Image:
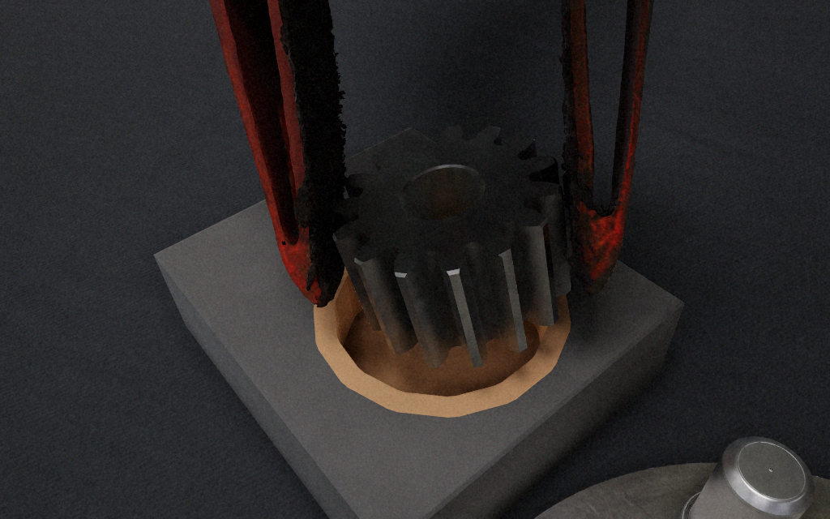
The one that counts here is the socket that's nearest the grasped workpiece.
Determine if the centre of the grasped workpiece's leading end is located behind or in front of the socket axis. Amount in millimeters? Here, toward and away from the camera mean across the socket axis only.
in front, 4 mm

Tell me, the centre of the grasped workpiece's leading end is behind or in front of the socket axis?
in front

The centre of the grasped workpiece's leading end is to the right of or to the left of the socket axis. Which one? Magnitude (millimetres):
right, 5 mm

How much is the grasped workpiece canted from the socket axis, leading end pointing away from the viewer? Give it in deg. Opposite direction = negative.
-1

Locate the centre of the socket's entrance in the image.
[440, 305]

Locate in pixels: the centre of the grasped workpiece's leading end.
[465, 285]

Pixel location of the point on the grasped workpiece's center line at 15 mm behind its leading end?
[452, 232]

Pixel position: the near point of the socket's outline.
[439, 396]

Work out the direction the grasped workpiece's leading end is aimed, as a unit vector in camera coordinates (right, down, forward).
[0.22, 0.71, 0.67]

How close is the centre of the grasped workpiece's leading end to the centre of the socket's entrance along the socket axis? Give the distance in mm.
10 mm

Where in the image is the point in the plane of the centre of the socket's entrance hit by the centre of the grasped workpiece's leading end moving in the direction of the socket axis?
[464, 317]

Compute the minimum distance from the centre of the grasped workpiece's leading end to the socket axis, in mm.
6 mm
